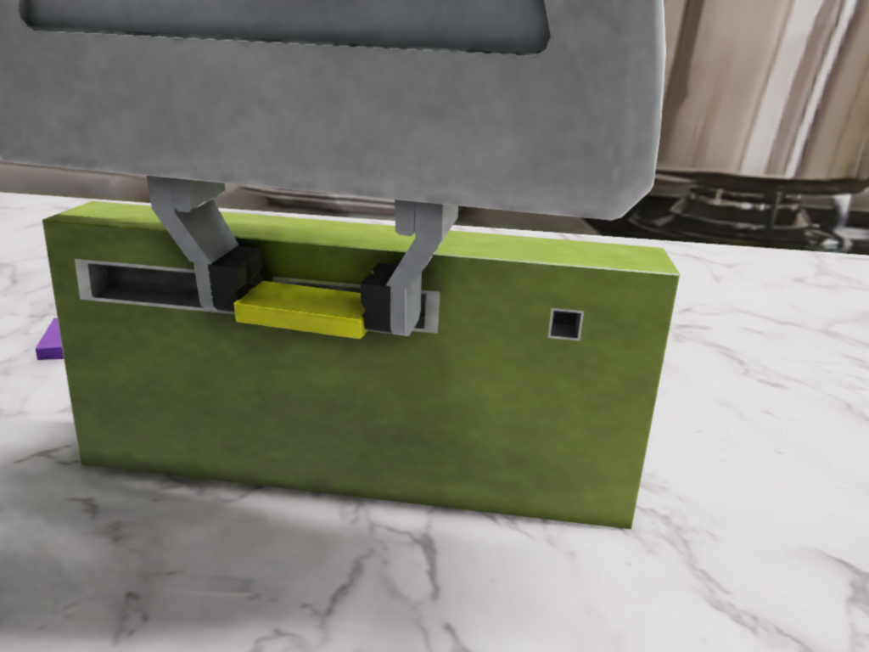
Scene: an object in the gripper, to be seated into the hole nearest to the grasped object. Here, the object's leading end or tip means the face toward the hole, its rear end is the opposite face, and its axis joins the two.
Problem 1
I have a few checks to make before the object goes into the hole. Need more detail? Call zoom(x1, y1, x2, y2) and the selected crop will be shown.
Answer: zoom(180, 100, 520, 440)
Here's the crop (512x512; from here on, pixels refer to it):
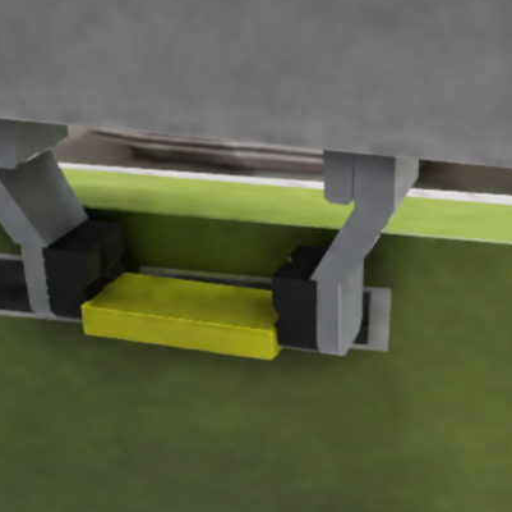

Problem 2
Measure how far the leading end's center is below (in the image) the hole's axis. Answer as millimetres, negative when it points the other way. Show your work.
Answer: Leading end at (211, 296), hole at (263, 308)
Gap along the axis ≈ 6.1 mm
Pushed straight in, it lands at (218, 287)
Its miss has a component of 19.1 px toward the top of the picture
Scale that way ≈ 4.12 px/mm
Offset = 19.1 / 4.12 = 4.6 mm
=> -4.6

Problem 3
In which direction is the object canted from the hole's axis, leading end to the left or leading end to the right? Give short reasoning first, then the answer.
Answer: Leading end at (211, 296)
10 mm back along its center line: (193, 314)
If it were straight, that would be at (198, 312)
The difference has a component of 5.7 px to the left
At about 4.51 px/mm, that's 5.7 / 4.51 = 1.3 mm
Its rear end leans asin(1.3 / 10) = 7° that way, so its leading end points to the right
=> right

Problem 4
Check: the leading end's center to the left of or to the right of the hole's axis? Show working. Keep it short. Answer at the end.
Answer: Leading end at (211, 296), hole at (263, 308)
Gap along the axis ≈ 6.1 mm
Pushed straight in, it lands at (218, 287)
Its miss has a component of 44.3 px to the left
Scale that way ≈ 4.26 px/mm
Offset = 44.3 / 4.26 = 10.4 mm
=> left

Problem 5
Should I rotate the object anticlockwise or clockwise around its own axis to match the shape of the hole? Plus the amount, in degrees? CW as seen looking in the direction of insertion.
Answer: clockwise, 1 deg

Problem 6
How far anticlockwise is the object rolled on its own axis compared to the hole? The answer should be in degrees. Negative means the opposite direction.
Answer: 1

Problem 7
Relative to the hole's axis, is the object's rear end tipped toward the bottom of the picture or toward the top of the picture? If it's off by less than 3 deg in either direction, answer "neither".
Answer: down

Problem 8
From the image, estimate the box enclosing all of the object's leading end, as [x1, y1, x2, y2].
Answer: [121, 271, 302, 322]

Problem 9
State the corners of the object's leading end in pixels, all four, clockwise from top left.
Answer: (121, 271), (302, 294), (302, 322), (124, 299)

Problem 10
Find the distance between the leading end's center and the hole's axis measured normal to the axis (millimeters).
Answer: 11.4 mm
